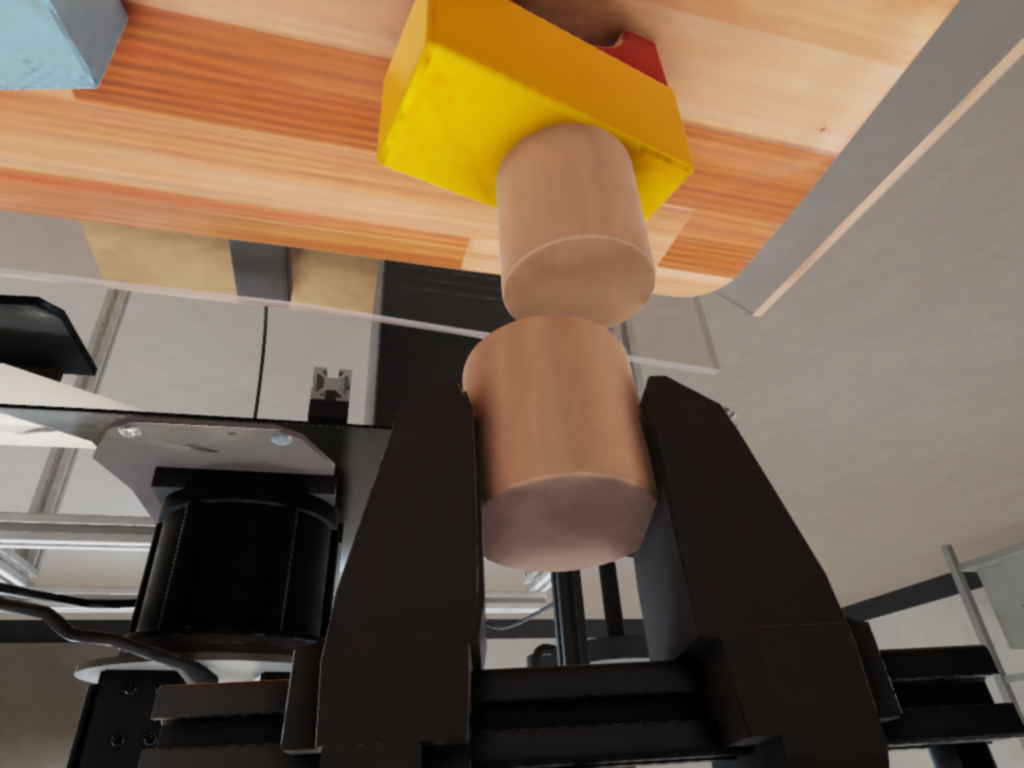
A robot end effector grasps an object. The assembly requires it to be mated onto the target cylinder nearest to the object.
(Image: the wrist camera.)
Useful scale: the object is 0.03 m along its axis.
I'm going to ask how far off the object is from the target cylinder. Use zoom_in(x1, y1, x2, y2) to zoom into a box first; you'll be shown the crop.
zoom_in(250, 150, 690, 590)
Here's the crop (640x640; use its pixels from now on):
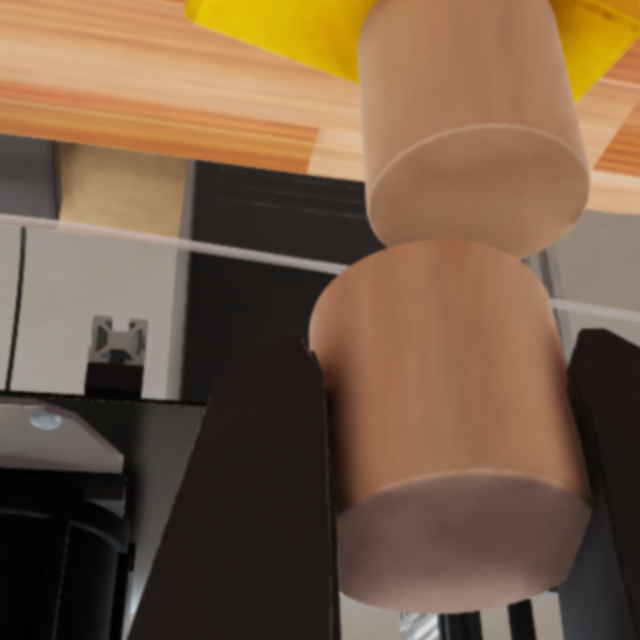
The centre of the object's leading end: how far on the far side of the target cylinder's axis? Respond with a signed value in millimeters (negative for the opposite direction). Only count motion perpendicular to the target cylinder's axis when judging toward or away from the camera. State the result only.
+2
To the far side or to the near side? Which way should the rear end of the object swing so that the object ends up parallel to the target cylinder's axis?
Far side
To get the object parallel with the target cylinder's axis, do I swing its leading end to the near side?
Yes
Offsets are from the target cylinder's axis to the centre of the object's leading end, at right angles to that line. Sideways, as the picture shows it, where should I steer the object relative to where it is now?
Further right
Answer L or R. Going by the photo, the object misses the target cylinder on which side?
L
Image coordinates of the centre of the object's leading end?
[430, 325]
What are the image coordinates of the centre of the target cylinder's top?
[478, 206]
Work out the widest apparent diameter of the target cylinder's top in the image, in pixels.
228
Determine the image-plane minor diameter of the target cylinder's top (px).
143
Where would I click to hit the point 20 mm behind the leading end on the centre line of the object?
[447, 464]
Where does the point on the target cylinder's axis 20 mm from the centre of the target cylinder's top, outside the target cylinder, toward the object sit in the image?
[497, 340]
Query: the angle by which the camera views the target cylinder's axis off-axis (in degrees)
51
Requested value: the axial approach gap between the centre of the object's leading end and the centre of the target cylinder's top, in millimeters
16
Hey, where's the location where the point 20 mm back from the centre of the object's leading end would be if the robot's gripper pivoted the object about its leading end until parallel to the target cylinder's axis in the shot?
[444, 479]
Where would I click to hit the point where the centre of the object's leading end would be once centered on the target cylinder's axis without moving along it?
[493, 310]
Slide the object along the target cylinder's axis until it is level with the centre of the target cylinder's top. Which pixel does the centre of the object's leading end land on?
[420, 222]
